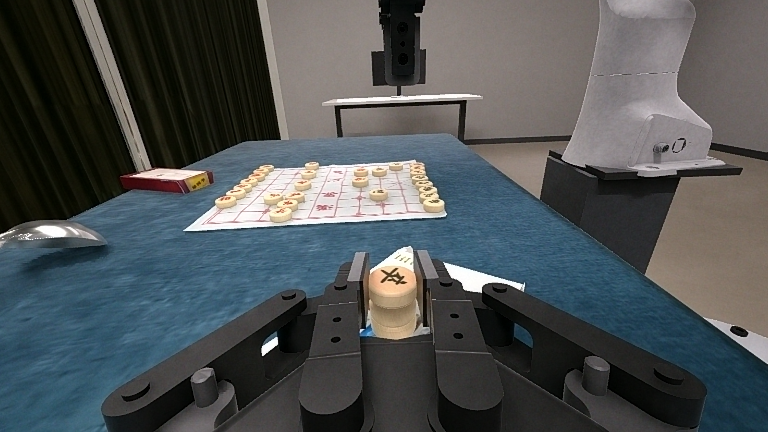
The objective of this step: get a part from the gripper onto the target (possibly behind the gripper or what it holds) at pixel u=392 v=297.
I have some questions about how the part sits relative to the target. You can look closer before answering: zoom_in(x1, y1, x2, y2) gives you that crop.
zoom_in(340, 260, 440, 360)
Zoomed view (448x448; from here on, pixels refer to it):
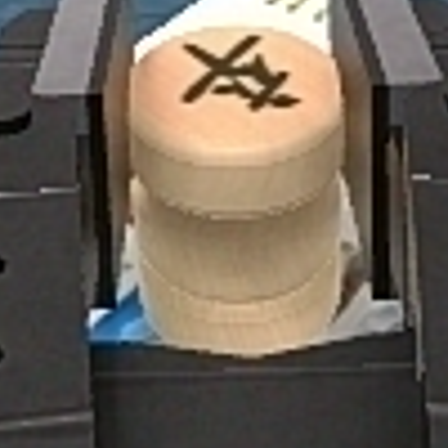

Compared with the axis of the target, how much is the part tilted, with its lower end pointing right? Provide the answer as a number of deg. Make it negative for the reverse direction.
0.0

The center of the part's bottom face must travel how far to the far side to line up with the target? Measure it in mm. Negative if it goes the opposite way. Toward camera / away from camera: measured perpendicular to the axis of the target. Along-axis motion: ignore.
6

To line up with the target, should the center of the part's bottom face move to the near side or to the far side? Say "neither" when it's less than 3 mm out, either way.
Far side

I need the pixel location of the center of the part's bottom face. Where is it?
[236, 150]

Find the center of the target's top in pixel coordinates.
[236, 170]

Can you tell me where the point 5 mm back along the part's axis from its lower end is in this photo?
[235, 114]

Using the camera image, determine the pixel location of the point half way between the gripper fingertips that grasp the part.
[233, 63]

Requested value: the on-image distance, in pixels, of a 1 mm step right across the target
8.3

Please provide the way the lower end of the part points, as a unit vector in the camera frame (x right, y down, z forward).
[0.04, 0.92, 0.40]

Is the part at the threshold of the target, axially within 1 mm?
No

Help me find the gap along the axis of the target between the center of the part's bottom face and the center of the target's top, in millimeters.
8

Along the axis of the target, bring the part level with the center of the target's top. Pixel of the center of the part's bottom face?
[238, 203]

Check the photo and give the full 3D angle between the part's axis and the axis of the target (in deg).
0.1
